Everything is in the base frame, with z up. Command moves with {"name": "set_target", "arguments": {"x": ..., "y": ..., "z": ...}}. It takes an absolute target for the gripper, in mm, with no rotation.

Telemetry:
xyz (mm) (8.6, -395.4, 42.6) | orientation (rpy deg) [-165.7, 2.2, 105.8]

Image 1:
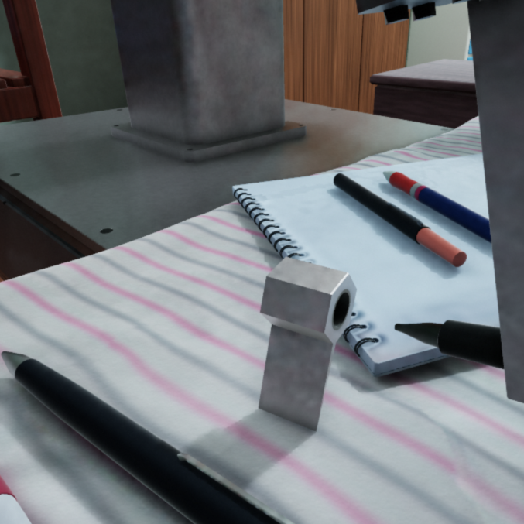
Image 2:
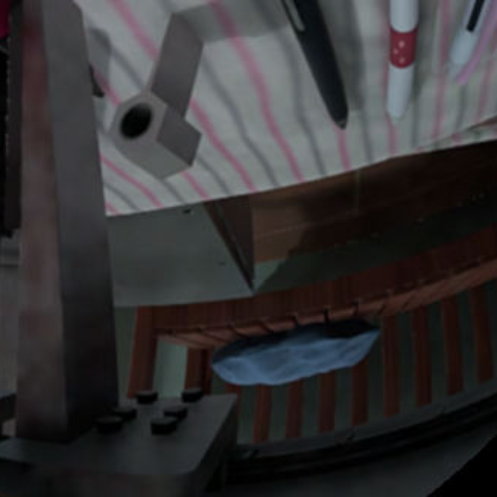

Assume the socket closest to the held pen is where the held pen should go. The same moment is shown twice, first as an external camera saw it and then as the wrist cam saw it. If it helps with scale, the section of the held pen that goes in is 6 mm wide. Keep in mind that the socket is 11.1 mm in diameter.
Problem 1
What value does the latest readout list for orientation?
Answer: [-165.7, 2.2, 105.8]

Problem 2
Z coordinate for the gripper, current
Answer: 42.6 mm
